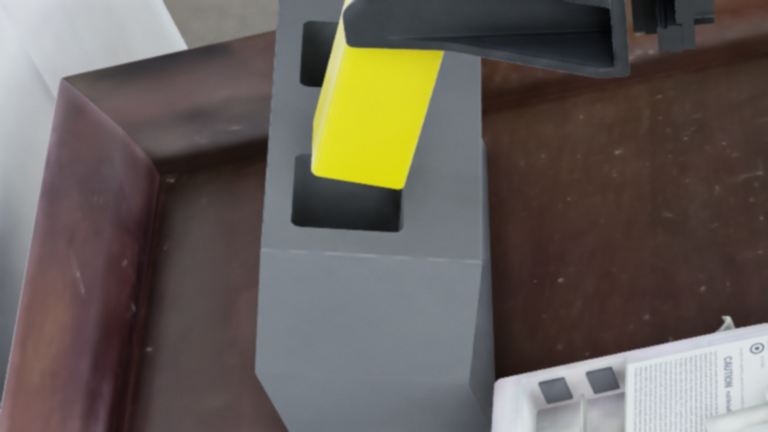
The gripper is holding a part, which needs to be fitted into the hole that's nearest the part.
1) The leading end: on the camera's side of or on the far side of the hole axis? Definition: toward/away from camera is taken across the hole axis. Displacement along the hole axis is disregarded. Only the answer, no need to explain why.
Far side
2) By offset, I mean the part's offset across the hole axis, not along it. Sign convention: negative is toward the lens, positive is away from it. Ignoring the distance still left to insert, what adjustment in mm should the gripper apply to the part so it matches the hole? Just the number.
-0.8
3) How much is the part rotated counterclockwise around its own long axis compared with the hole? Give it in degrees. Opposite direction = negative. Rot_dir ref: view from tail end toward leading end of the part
0.4
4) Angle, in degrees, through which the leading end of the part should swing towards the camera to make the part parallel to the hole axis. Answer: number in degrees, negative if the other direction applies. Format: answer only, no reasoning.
-2.9
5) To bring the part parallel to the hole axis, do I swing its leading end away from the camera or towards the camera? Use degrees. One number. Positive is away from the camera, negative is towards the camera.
2.9
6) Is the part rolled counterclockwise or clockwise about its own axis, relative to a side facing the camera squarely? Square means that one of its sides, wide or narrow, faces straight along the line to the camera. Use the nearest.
Counterclockwise
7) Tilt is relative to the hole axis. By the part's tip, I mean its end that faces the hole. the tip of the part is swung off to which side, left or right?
left
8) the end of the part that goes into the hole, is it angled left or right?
left
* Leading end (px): (358, 154)
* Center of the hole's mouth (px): (348, 192)
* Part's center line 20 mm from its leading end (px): (371, 101)
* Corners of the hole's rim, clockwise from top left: (294, 153), (404, 159), (403, 232), (290, 226)
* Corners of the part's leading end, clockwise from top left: (313, 118), (404, 133), (403, 191), (310, 176)
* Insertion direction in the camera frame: [-0.06, 0.74, 0.67]
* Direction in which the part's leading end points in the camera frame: [-0.20, 0.75, 0.63]
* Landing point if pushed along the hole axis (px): (355, 191)
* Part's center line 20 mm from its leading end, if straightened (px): (361, 102)
